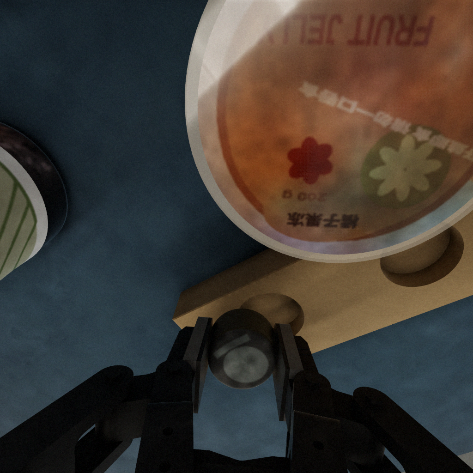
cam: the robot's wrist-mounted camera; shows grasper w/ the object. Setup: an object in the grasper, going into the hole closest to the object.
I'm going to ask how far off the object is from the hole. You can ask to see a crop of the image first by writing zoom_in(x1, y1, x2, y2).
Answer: zoom_in(140, 220, 350, 430)
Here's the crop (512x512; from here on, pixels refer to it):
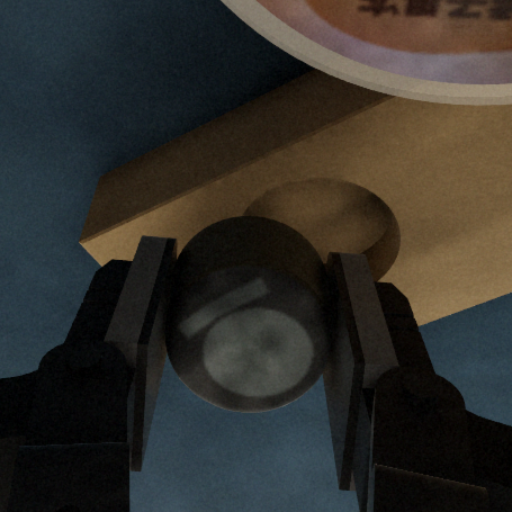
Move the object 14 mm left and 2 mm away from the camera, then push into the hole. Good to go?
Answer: No. That move goes the wrong way. Tilt the object's tail end 17 degrees away from the camera, pivoting on its leading end. Shift the object 14 mm right and 2 mm away from the camera. Then slide it straight in.
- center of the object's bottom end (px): (249, 288)
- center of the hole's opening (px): (317, 241)
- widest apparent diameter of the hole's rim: 164 px
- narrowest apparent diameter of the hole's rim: 122 px
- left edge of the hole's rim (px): (235, 240)
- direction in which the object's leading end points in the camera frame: [0.04, -0.21, 0.98]
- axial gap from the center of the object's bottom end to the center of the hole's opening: 15 mm
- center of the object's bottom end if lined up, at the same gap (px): (320, 295)
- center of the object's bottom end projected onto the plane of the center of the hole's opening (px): (252, 235)
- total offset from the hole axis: 14 mm
